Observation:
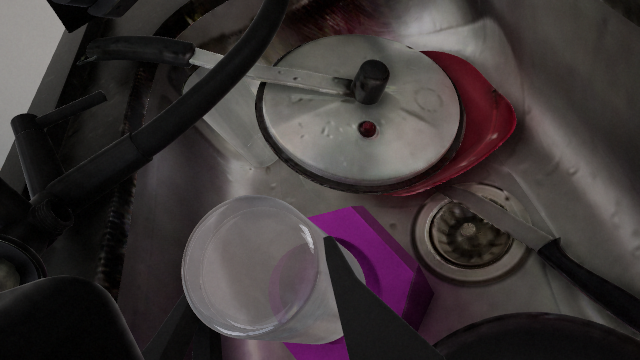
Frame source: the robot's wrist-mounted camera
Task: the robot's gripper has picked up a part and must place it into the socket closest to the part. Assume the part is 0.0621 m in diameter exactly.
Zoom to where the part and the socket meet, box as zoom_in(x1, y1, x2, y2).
zoom_in(90, 20, 430, 360)
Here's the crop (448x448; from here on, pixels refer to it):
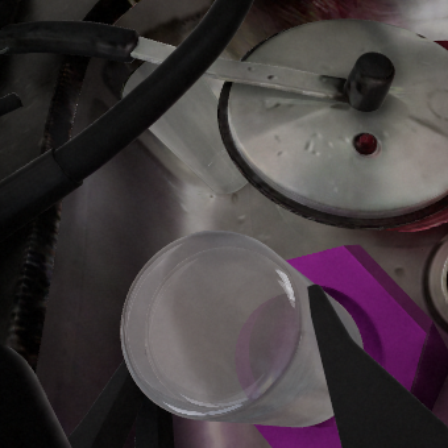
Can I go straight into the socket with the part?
Not yet. Tilt the part's rear end 10° left and 15° down in the image, pivoting on its leading end. Shift the part 0.51 cm right and 0.18 cm down in the image. Then push it straight in.
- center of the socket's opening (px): (313, 355)
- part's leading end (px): (296, 355)
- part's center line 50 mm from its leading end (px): (276, 349)
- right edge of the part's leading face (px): (364, 360)
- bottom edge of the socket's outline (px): (313, 427)
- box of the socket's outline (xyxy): [248, 285, 383, 427]
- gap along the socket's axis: 0.94 cm
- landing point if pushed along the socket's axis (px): (303, 351)
